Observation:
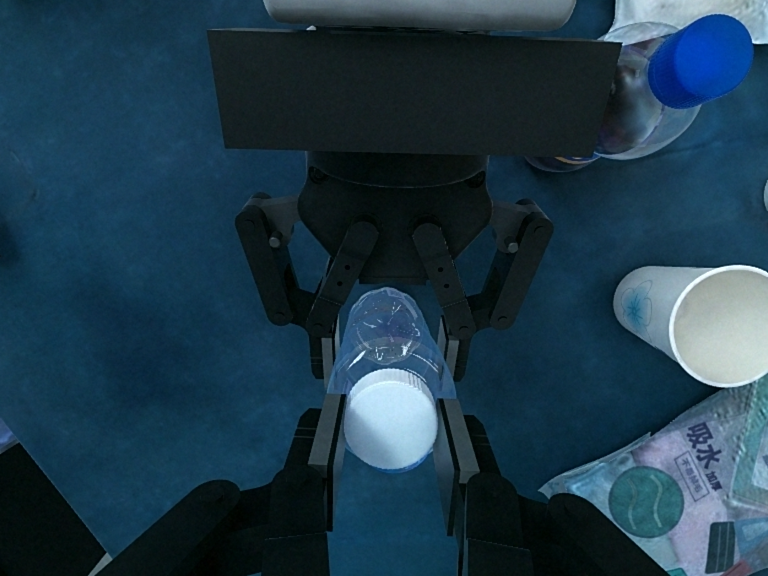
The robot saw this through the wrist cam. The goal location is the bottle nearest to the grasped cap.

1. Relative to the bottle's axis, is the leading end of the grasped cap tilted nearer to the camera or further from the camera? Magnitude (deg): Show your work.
If it were straight, the grasped cap would be seen about 24° from end-on
It's seen about 25° from end-on
Its back end leans 25 - 24 = 1° further from the camera, so its leading end points nearer to the camera
Answer: nearer, 1°
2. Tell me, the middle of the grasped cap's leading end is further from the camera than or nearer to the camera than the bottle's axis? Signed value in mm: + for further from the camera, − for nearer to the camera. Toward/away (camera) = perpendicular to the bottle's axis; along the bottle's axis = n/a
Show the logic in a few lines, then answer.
Leading end at [390, 411], bottle at [394, 438]
Gap along the axis ≈ 2.3 mm
Pushed straight on, it lands at [390, 408]
Its miss has a component of 30.3 px nearer to the camera
Scale that way ≈ 2.62 px/mm
Offset = 30.3 / 2.62 = 11.6 mm
Answer: -11.6
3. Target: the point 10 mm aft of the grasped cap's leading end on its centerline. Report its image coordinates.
[390, 424]
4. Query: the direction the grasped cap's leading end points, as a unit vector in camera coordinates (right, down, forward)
[-0.01, -0.17, 0.99]
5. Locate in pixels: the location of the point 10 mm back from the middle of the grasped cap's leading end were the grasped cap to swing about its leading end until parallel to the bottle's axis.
[391, 424]
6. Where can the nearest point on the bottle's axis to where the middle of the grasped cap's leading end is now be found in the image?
[394, 441]
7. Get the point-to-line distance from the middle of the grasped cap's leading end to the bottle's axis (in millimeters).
11.6 mm
